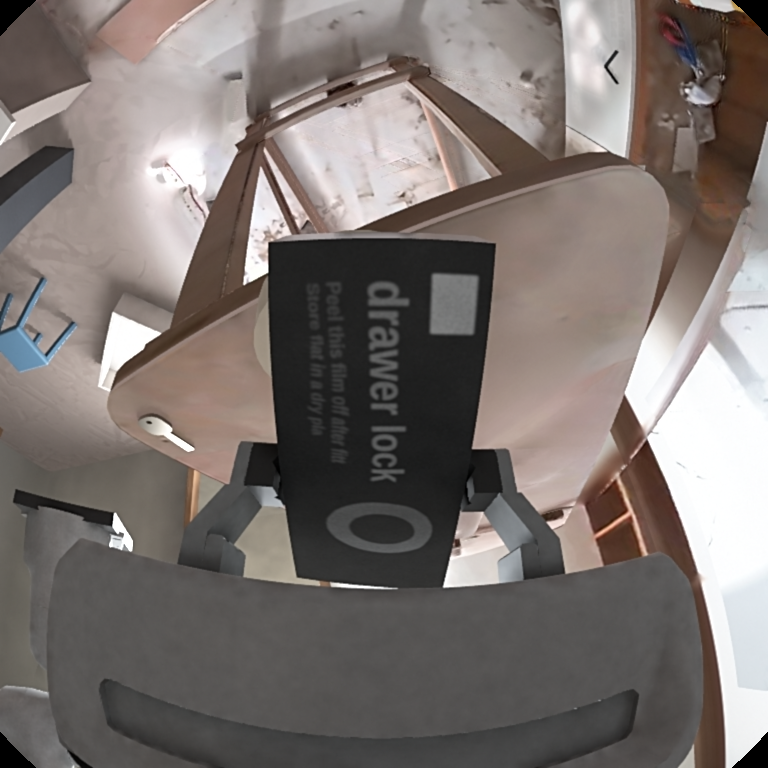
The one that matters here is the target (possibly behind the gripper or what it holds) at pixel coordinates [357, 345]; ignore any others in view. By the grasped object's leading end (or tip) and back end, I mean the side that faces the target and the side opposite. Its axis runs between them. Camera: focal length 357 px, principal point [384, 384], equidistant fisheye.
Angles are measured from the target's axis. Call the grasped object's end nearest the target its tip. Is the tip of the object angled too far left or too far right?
Too far right
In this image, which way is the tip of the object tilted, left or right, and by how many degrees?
Right, 6 degrees
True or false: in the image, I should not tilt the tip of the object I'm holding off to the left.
False
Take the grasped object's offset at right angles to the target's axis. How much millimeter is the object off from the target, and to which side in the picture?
1 mm to the left
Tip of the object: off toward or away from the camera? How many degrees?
Away, 26°
